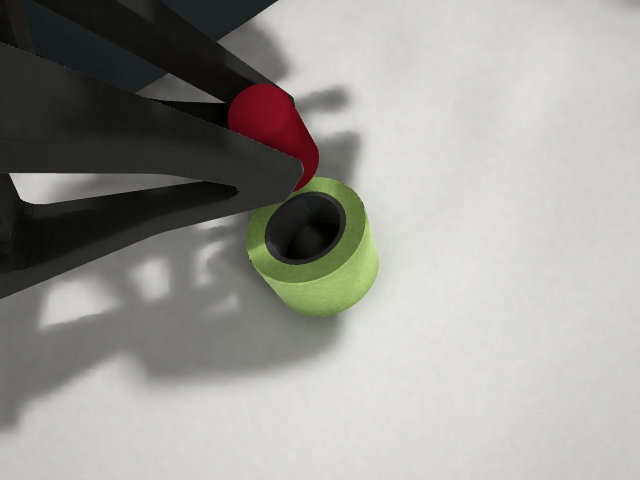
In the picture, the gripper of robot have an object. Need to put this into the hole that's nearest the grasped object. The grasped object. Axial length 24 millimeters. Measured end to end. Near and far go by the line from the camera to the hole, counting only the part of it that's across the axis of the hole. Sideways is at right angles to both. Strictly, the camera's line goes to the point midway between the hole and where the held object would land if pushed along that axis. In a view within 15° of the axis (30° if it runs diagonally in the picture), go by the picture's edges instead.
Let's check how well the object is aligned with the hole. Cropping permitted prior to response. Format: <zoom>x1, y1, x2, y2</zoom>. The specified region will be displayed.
<zoom>160, 30, 470, 340</zoom>
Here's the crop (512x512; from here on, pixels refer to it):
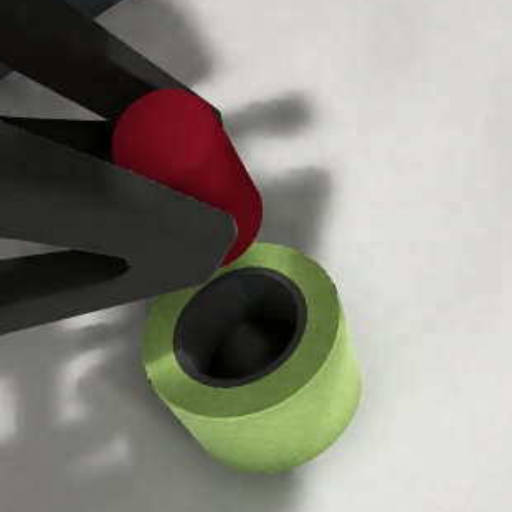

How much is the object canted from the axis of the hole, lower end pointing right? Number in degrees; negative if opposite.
6

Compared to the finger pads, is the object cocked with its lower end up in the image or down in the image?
Up

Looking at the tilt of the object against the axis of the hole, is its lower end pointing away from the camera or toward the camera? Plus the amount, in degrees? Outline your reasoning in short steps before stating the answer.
If it were straight, the object would be seen about 46° from end-on
It's seen about 33° from end-on
Its tail end leans 46 - 33 = 13° toward the camera, so its lower end points away from the camera
So: Away, 13°

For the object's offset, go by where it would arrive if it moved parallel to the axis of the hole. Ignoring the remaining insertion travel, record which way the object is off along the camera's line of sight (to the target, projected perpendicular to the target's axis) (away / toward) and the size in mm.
Away, 10.4 mm

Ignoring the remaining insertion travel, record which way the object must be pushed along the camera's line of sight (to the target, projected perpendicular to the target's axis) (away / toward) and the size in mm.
Toward, 10.4 mm

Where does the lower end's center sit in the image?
(212, 221)

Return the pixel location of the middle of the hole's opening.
(237, 324)

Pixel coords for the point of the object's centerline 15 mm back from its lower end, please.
(179, 174)

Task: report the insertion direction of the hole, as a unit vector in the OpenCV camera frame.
[0.25, 0.50, 0.83]

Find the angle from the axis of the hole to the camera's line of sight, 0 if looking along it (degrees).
37°

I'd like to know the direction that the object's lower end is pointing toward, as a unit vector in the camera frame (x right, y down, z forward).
[0.25, 0.28, 0.93]

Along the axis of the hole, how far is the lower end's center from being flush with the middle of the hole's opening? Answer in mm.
14.3 mm

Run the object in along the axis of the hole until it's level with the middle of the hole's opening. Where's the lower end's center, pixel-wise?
(237, 273)

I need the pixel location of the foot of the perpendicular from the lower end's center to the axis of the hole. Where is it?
(211, 275)
